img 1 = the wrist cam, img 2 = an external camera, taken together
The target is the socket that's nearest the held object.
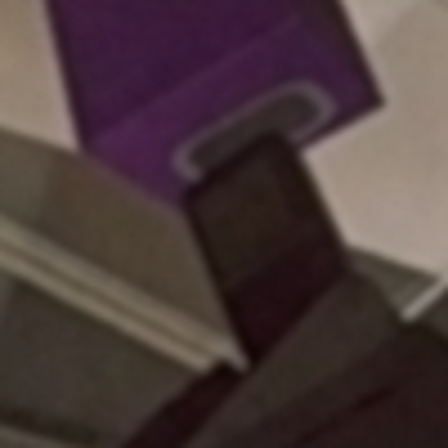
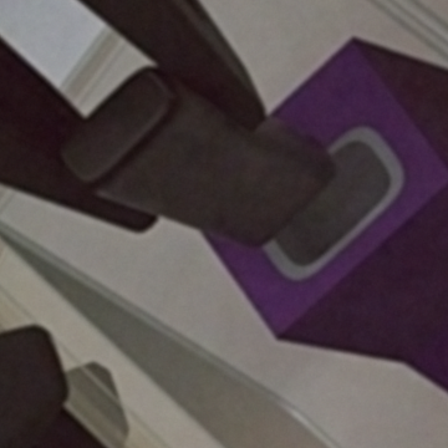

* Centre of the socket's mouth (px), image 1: (253, 135)
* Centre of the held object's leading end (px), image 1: (235, 168)
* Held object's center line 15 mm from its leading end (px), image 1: (274, 255)
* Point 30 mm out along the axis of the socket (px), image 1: (314, 318)
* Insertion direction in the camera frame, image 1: [-0.27, -0.87, 0.40]
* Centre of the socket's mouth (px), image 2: (329, 203)
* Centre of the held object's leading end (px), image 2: (284, 193)
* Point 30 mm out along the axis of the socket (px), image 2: (233, 178)
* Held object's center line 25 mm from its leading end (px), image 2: (216, 166)
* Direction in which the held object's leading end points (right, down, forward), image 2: [0.34, 0.16, 0.93]
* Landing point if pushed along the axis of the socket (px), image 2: (302, 198)
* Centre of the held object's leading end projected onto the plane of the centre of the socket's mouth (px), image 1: (224, 135)
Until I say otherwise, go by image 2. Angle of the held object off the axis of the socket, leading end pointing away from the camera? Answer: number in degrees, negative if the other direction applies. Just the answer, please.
4
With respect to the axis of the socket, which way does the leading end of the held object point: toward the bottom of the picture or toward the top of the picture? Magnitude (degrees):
3° down
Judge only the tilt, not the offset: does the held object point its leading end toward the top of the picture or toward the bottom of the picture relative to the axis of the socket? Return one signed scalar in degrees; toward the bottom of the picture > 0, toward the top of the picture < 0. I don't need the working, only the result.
3
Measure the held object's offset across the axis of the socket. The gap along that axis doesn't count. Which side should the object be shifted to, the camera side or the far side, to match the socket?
The camera side, 4.4 mm.
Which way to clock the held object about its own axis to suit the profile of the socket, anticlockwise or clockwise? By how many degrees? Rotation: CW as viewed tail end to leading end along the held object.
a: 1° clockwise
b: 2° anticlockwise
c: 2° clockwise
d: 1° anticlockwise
c
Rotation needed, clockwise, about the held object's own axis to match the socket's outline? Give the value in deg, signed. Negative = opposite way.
2
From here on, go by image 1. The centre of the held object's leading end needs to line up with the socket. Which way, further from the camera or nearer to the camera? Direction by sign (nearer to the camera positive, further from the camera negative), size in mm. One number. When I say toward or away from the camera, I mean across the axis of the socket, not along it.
-2.2
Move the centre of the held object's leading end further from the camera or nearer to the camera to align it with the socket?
Further
